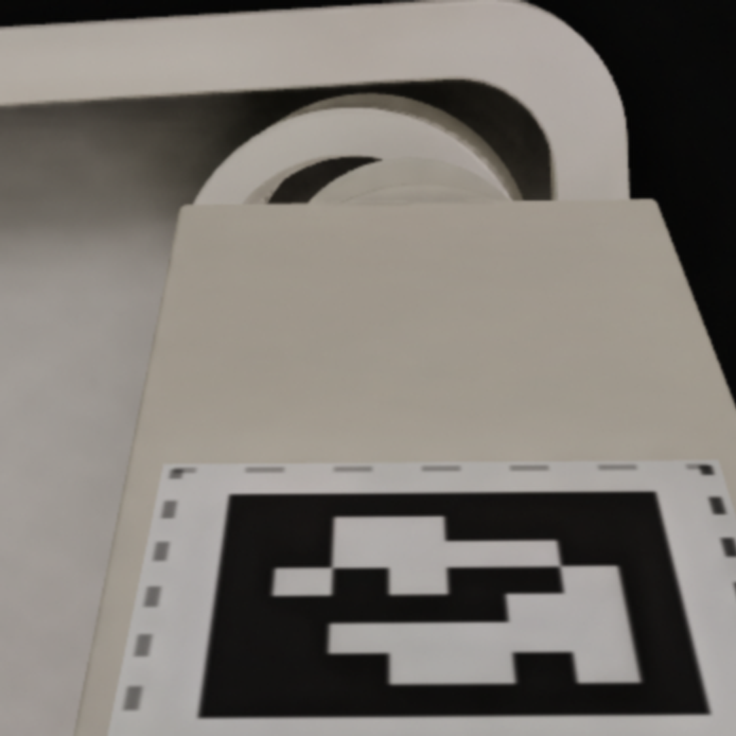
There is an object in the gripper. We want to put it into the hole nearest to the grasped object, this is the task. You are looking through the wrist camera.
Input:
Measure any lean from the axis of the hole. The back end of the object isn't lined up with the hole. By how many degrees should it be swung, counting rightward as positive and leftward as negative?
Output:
-4°
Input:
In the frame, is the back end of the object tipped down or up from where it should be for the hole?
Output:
down
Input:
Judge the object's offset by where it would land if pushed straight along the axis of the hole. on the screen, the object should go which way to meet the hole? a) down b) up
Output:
a
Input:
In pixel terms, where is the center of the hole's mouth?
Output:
(348, 292)
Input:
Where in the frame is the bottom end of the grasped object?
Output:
(408, 281)
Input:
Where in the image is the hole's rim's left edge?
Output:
(213, 291)
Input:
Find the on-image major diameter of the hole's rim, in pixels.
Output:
272
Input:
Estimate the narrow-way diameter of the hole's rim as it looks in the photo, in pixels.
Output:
266
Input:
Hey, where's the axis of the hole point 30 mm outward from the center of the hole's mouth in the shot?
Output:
(321, 346)
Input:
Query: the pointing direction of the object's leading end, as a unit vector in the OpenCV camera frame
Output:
[-0.02, -0.46, 0.89]
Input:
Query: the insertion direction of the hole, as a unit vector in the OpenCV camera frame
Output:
[0.05, -0.25, 0.97]
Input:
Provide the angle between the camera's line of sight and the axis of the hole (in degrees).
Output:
9
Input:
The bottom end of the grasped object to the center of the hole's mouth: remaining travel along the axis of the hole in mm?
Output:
Can't tell exactly when looking along the axis: probably 13 to 34 mm. A side view would help.
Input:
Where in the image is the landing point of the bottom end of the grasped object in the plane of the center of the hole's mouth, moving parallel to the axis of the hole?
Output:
(424, 236)
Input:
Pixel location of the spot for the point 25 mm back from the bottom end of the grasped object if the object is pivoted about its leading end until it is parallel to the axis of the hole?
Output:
(391, 332)
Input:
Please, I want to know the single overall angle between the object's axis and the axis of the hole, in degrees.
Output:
14
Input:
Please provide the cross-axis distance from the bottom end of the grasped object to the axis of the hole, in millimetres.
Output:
8
